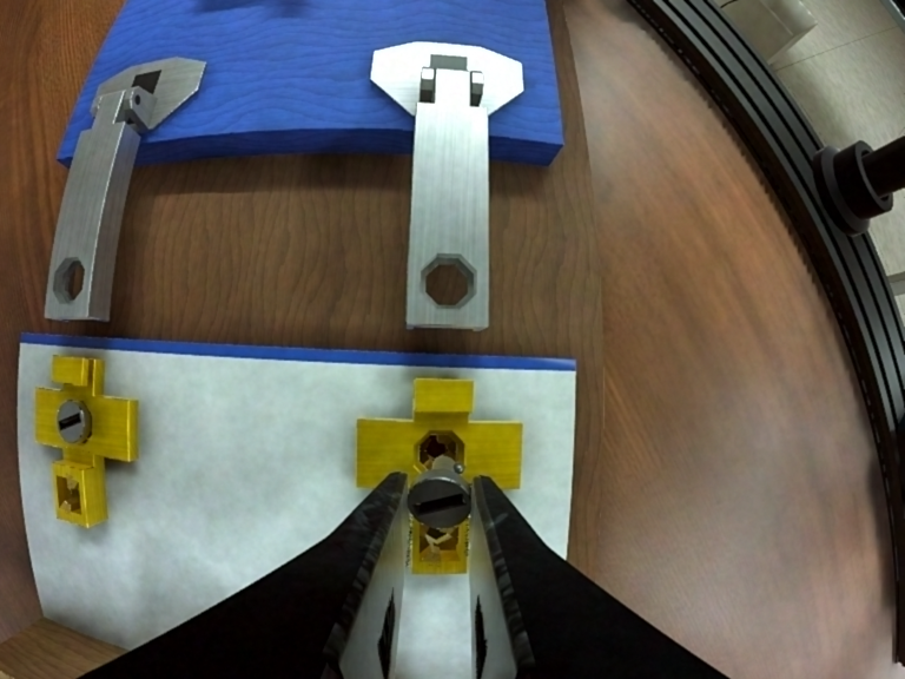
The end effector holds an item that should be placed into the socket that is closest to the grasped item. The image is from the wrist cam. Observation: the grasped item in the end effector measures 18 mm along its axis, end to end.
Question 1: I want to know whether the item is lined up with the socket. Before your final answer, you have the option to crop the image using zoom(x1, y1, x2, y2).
zoom(350, 390, 490, 530)
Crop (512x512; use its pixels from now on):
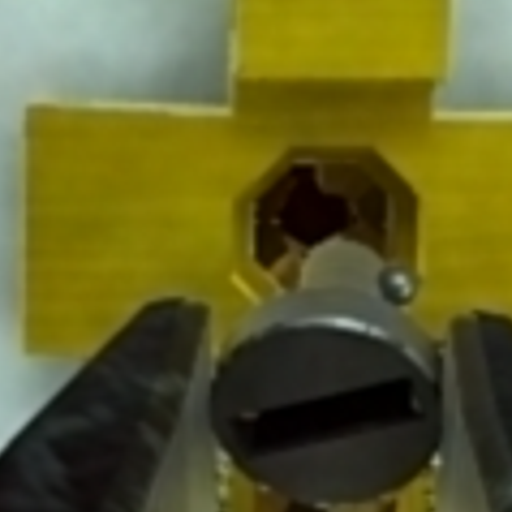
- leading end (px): (346, 267)
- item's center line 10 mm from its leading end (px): (336, 344)
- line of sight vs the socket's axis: 11 degrees
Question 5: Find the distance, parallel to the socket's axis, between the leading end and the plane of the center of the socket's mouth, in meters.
Hard to tell when looking along the axis: roughly 0.006 to 0.020 m. A look from the side would settle it.
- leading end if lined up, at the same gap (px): (345, 268)
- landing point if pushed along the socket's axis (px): (330, 240)
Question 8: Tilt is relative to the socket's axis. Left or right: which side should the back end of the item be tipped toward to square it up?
Right
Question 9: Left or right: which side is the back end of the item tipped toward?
Left
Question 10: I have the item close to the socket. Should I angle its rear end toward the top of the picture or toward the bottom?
Top
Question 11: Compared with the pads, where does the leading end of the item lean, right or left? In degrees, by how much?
3 degrees right
